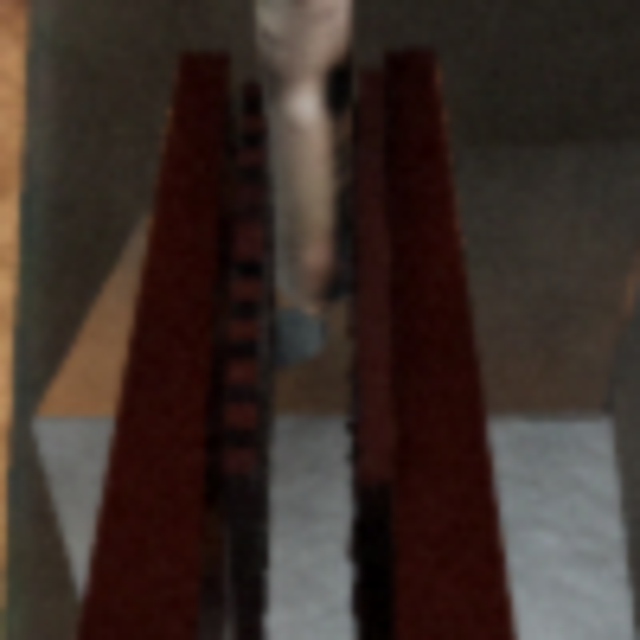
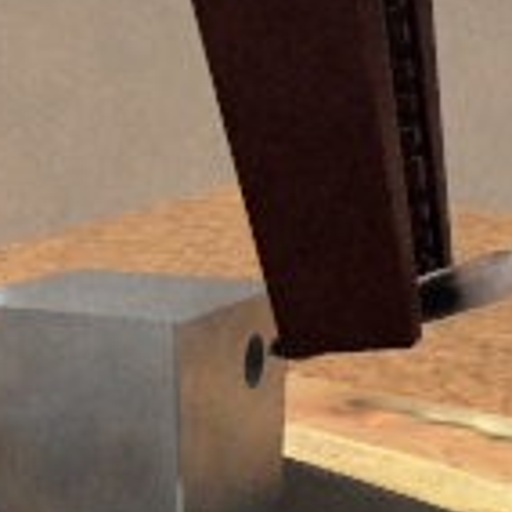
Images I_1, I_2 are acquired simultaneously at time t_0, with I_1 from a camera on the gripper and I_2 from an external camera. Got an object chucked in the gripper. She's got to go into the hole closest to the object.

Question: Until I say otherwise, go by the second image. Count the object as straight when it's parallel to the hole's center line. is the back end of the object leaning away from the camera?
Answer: no
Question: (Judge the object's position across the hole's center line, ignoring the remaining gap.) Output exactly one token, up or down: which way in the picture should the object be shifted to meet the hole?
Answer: down
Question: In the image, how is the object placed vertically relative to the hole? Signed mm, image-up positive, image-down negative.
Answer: +2.2 mm
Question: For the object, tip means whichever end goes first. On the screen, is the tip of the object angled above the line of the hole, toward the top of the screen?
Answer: No
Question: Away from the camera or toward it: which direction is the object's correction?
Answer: Away from the camera.
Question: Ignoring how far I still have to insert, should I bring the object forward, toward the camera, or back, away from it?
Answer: I should bring it back.
